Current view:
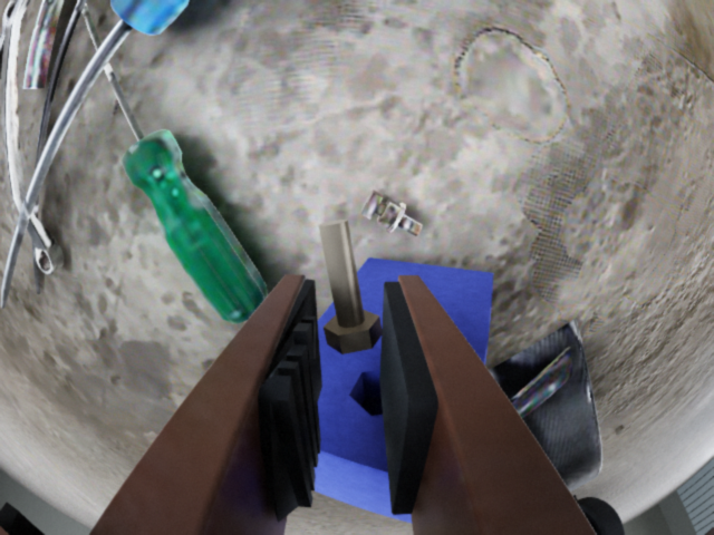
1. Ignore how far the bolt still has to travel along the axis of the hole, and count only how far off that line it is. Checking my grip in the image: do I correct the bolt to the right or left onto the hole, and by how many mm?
Right, 6.0 mm
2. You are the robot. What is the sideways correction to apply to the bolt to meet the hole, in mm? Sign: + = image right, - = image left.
+6.0 mm
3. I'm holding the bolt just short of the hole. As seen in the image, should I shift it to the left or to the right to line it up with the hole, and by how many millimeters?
To the right, 6.0 mm
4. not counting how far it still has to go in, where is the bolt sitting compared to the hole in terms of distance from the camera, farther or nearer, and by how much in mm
nearer, 3.1 mm
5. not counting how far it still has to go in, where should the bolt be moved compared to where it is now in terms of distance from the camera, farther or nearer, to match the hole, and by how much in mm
farther, 3.1 mm
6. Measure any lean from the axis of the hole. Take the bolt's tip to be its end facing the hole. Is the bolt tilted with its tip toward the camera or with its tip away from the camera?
It's tilted 13° with its tip toward the camera.
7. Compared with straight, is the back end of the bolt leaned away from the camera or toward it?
Away from the camera
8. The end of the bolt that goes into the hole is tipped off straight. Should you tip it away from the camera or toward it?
away
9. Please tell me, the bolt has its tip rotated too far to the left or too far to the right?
Too far to the right.
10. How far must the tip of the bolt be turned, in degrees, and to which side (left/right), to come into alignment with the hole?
5 degrees, left
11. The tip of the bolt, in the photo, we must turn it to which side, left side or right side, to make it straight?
left
